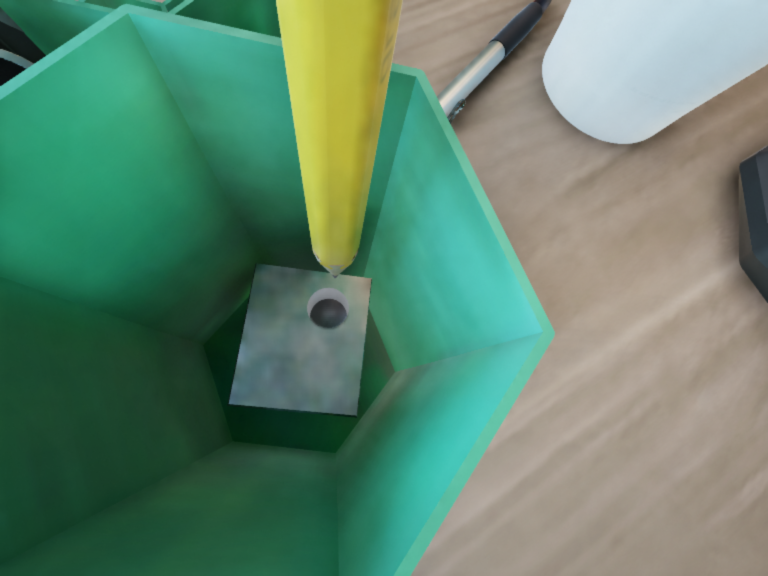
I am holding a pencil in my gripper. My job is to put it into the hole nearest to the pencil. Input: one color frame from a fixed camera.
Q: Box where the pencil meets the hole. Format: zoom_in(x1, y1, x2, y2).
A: zoom_in(260, 220, 410, 370)
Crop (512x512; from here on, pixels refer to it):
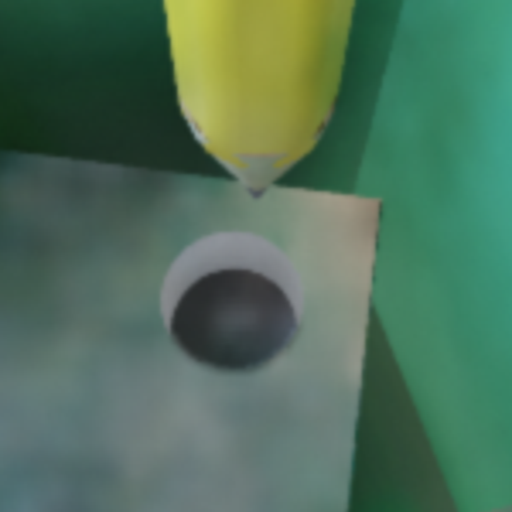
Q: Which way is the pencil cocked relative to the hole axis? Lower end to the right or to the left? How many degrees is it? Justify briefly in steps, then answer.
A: Lower end at [256, 194]
20 mm back along its center line: [259, 61]
If it were straight, that would be at [261, 68]
The difference has a component of 2.1 px to the left
At about 22.68 px/mm, that's 2.1 / 22.68 = 0.1 mm
Its upper end leans asin(0.1 / 20) = 0° that way
=> 0 degrees
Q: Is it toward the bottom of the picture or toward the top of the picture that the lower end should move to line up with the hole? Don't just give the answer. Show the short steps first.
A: Lower end at [256, 194], hole at [232, 299]
Gap along the axis ≈ 12.9 mm
Pushed straight in, it lands at [255, 246]
Its miss has a component of 54.3 px toward the top of the picture
Scale that way ≈ 14.13 px/mm
Offset = 54.3 / 14.13 = 3.8 mm
=> Down
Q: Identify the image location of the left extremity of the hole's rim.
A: [160, 297]
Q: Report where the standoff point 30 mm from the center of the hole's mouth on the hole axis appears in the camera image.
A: [226, 168]
